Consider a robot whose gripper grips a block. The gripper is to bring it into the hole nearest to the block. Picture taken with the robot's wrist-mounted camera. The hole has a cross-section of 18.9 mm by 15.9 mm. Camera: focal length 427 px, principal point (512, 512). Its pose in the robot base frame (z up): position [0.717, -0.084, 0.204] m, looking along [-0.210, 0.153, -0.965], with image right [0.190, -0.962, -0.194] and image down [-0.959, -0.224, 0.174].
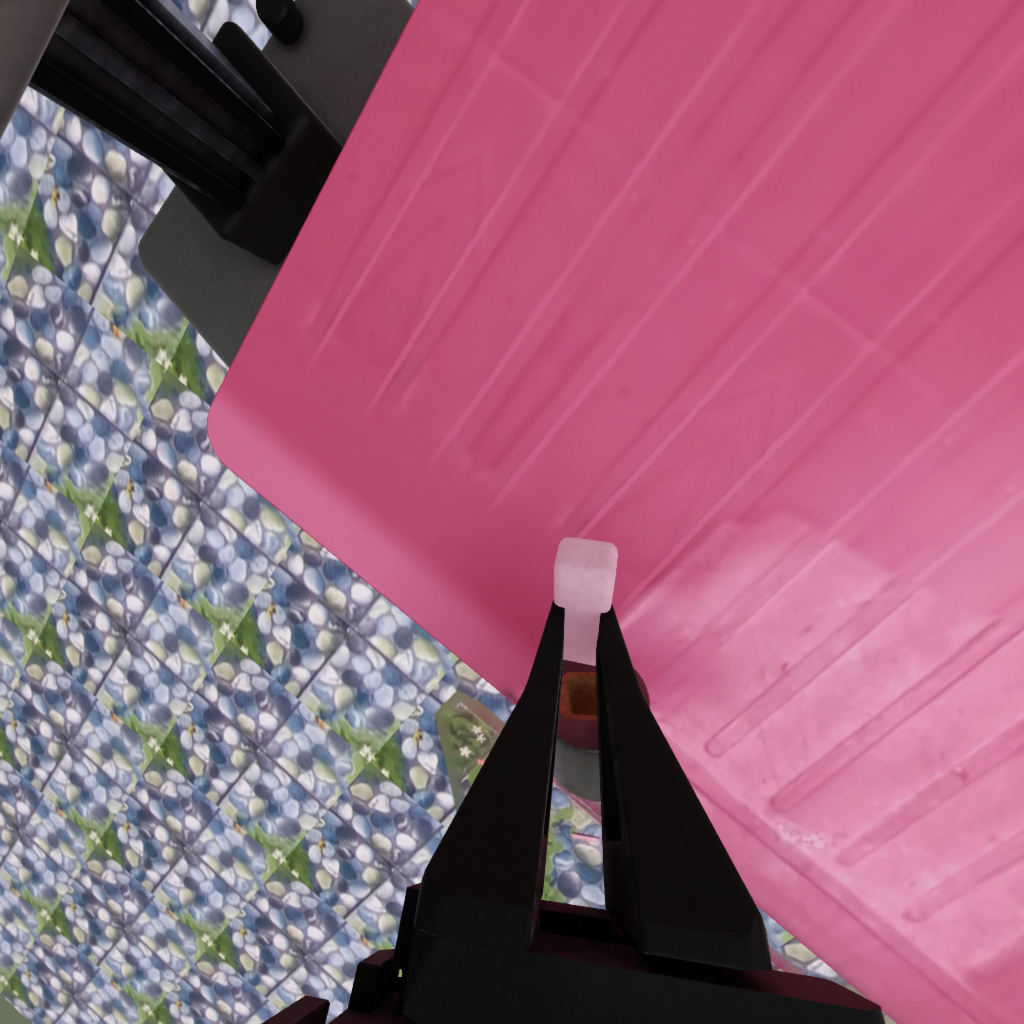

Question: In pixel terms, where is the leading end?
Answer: (579, 647)

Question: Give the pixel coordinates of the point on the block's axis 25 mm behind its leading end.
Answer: (582, 606)

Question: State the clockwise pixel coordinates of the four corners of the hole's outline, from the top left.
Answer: (567, 675), (616, 677), (619, 716), (565, 713)

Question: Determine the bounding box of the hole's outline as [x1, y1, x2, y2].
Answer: [565, 675, 619, 716]

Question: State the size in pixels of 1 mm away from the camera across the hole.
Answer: 2.4

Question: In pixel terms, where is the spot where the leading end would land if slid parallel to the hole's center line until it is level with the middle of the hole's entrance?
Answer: (582, 684)

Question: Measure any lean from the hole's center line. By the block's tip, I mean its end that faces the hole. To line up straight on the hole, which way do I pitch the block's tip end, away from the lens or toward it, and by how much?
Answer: Toward the lens, 9°

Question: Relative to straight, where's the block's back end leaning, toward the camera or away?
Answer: It's leaning toward the camera.

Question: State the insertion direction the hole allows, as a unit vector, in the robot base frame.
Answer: [-0.88, -0.25, -0.40]

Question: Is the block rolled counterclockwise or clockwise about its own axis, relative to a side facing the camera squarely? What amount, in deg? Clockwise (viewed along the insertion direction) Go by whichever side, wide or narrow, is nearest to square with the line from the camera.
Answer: Clockwise, 4°

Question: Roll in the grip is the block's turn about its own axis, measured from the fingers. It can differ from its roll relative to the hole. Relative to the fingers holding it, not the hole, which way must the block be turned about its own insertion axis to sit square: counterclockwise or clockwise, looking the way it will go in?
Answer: Counterclockwise

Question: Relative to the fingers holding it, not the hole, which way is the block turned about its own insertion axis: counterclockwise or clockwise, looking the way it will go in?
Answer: Clockwise

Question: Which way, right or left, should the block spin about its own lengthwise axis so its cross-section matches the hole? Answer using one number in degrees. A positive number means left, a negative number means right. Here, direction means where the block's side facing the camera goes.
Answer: -7

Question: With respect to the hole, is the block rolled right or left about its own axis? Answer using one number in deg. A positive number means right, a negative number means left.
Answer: -7

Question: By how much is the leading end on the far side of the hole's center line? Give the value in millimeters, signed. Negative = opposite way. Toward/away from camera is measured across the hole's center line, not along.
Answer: 4.7

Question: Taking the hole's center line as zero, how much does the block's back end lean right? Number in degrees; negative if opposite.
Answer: 5

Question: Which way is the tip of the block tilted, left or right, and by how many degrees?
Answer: Left, 5 degrees
